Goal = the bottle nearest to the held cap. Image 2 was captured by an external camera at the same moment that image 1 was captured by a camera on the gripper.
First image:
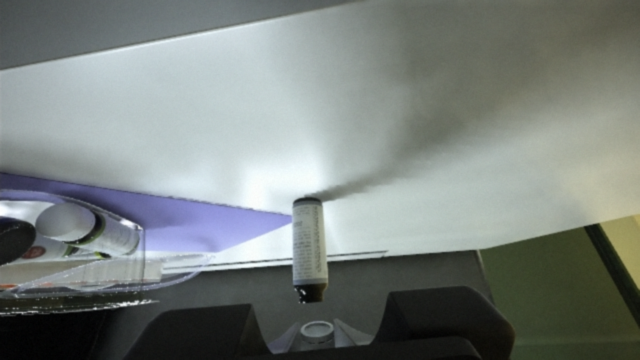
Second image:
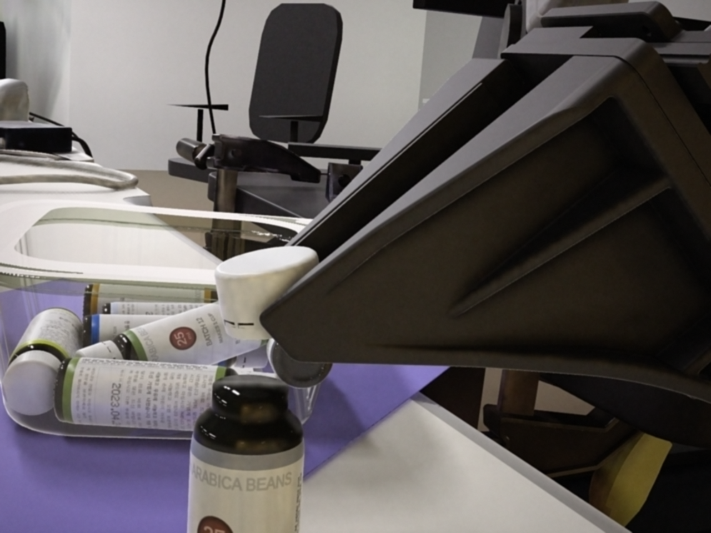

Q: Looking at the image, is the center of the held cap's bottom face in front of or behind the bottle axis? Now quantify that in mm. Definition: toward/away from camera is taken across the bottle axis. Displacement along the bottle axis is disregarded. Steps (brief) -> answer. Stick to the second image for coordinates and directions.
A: The second image: leading end at (276, 322), bottle at (251, 386)
The first image: leading end at (317, 328), bottle at (311, 301)
Let g be the gap along the axis, d the offset away from the second image's camera, and s the offset to the right in the second image
s ≈ 4.6 mm
In the second image it looks 13.2 mm out along the axis: 0.95 g + 0.31 d = 13.2
In the first image it looks 2.9 mm across the axis (right is positive): -0.98 d + 0.18 s = 2.9
Solving: g = 14.6 mm, d = -2.1 mm
Answer: 2.1 mm in front
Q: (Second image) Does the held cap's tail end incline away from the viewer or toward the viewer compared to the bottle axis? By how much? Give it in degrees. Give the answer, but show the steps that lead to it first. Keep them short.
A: If it were straight, the held cap would be seen about 76° from end-on
It's seen about 73° from end-on
Its tail end leans 76 - 73 = 3° toward the viewer, so its leading end points away from the viewer
Answer: 3° toward
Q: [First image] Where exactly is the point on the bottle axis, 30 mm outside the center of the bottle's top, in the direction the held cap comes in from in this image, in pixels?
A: (313, 357)
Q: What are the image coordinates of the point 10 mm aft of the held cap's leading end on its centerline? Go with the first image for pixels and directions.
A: (318, 346)
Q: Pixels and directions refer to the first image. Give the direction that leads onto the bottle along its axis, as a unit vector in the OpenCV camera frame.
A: [-0.06, -0.91, 0.41]
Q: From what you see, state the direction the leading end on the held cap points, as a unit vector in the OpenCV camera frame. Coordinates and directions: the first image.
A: [-0.06, -0.98, 0.19]
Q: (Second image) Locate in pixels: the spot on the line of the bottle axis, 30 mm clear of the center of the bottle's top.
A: (258, 245)
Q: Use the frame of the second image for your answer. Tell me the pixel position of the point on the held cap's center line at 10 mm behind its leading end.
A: (268, 276)
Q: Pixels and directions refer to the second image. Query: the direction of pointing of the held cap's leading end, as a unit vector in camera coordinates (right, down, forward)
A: [0.15, 0.96, 0.25]
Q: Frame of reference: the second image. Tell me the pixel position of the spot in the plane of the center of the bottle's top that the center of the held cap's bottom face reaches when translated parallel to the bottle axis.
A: (272, 390)
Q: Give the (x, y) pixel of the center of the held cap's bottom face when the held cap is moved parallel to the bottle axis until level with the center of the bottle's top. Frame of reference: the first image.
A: (316, 301)
